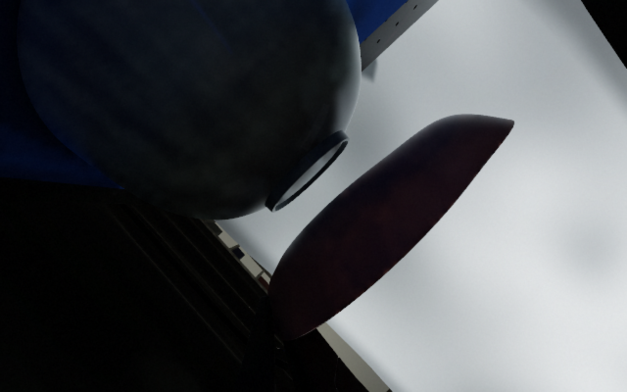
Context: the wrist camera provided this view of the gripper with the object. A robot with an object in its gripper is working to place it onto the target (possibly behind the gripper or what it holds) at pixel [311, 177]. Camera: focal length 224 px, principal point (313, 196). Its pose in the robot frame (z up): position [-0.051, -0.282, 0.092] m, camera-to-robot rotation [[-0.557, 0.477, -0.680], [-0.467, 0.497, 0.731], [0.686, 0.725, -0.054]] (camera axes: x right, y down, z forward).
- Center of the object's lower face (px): (345, 203)
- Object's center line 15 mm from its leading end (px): (364, 224)
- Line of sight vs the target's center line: 83°
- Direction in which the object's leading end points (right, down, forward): [-0.66, -0.72, 0.21]
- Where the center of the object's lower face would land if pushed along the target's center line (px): (316, 173)
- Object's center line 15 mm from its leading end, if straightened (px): (364, 223)
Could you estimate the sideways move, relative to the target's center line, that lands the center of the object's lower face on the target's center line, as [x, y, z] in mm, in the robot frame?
[5.5, -0.6, 0.0]
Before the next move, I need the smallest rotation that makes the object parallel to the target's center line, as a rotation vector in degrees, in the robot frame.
[-6, -7, 0]
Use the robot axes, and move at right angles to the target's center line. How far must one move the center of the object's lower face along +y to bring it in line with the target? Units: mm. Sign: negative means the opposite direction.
-0.6
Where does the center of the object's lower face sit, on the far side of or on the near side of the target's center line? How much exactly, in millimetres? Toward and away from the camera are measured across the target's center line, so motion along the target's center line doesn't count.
Unclear from this view: probably between 7.0 mm to the near side and 12.0 mm to the far side. I'd look again from closer, or from another side.
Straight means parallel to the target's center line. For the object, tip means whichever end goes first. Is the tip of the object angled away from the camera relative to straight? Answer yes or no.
yes
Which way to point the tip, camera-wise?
Toward the camera.
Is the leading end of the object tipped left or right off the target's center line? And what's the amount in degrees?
0°
